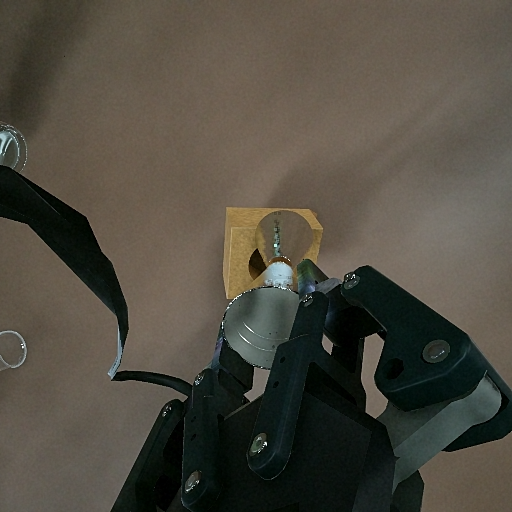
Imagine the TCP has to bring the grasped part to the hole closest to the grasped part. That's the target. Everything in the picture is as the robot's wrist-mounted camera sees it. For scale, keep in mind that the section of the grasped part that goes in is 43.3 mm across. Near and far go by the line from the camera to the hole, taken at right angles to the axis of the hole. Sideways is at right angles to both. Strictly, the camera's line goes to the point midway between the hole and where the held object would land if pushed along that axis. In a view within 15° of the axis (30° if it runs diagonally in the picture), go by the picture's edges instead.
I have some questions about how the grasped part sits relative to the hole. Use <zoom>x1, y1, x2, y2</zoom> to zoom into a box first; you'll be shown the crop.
<zoom>190, 80, 500, 390</zoom>
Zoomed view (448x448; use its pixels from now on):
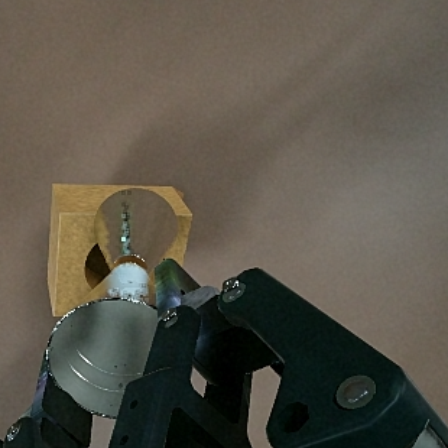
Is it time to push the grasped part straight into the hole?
Not yet. Tilt the grasped part's rear end 13° right and 11° away from the camera, pivoting on its leading end. Move the grasped part 13 mm left and 24 mm away from the camera. Then guide it straight in.
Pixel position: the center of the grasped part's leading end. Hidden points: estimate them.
[135, 228]
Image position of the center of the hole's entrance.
[124, 266]
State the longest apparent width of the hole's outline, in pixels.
82 px
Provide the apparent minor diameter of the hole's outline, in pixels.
68 px
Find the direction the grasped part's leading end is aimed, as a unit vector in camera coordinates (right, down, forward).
[0.11, -0.42, 0.90]
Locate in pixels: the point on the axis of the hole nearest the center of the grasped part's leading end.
[127, 273]
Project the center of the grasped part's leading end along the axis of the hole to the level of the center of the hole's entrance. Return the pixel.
[132, 222]
